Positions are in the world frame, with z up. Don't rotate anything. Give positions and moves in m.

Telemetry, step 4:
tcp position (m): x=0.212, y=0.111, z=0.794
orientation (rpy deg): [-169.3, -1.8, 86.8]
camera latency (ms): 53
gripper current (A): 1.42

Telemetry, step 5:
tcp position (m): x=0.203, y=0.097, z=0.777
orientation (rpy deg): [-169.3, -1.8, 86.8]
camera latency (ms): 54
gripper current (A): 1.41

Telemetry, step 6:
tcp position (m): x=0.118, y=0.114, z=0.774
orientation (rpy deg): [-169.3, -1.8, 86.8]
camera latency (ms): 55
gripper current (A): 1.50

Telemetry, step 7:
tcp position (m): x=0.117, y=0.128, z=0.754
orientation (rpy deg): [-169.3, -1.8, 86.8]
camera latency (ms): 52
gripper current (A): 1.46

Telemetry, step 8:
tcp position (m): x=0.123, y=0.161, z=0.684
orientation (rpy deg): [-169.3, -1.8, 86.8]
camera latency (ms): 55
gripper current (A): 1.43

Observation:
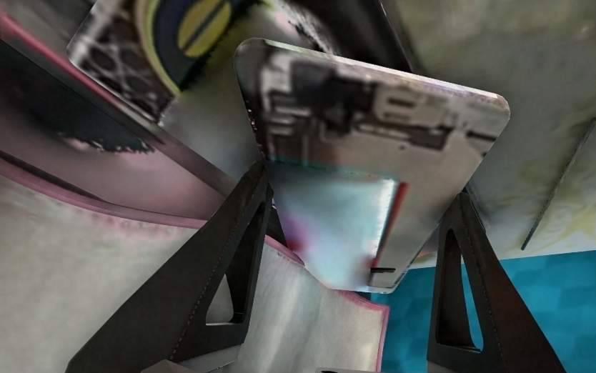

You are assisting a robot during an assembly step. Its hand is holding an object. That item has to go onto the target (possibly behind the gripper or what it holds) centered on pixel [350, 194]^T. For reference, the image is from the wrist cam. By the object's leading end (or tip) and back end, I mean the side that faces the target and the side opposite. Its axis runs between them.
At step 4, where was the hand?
x=0.212, y=0.111, z=0.794
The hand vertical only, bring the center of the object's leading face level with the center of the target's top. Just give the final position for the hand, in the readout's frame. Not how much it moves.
x=0.123, y=0.161, z=0.670
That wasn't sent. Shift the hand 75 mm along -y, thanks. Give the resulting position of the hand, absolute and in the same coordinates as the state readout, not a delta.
x=0.123, y=0.086, z=0.684
